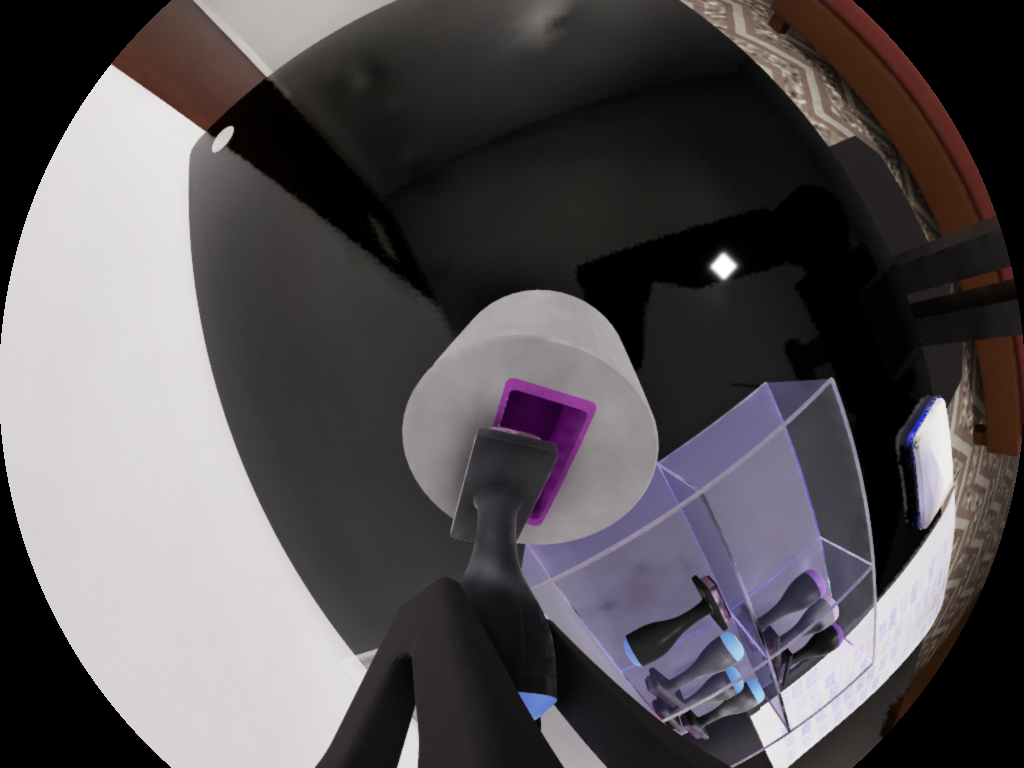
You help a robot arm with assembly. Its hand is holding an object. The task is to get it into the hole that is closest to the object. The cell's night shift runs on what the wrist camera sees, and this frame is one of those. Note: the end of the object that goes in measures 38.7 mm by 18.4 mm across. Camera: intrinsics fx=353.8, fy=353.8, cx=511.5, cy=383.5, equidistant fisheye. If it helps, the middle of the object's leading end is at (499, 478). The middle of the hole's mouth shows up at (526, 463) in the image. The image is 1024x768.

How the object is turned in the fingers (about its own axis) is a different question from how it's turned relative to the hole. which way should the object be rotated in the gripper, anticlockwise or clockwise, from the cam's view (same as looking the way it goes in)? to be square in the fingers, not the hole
clockwise

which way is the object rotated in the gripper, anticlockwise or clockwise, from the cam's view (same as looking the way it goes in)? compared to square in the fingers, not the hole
anticlockwise

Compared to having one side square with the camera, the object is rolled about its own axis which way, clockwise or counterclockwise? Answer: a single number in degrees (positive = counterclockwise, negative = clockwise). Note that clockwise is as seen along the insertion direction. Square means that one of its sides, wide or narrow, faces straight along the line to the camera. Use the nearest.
-11.7

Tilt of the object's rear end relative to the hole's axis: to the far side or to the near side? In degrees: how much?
2.1° to the far side

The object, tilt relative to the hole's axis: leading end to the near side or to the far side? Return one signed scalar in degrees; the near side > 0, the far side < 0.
2.1

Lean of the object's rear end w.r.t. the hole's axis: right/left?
right

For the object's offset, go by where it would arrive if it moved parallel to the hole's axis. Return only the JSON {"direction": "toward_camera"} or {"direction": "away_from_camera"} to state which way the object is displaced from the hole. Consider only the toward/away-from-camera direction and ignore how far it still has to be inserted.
{"direction": "away_from_camera"}
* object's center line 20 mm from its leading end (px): (495, 539)
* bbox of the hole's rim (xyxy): [475, 388, 589, 520]
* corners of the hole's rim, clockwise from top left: (510, 388), (589, 412), (538, 520), (475, 502)
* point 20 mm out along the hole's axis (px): (516, 519)
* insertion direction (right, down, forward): [0.14, -0.43, 0.89]
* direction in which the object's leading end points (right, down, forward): [0.01, -0.49, 0.87]
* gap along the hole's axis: 2.5 mm
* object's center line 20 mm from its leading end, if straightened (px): (484, 535)
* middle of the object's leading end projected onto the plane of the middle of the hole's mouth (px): (500, 472)
